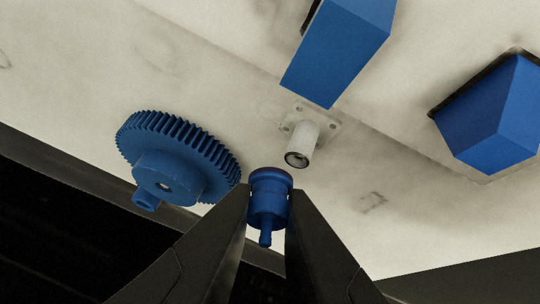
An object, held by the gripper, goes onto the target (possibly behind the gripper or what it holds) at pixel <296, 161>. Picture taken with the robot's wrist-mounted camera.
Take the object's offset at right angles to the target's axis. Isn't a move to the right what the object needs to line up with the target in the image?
Yes

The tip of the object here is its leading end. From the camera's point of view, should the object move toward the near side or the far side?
Toward the near side.

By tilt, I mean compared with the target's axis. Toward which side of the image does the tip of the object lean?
Left

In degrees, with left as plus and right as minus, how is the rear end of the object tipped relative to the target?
-14°

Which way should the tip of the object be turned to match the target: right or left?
Right

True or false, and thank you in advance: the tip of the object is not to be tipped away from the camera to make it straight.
True
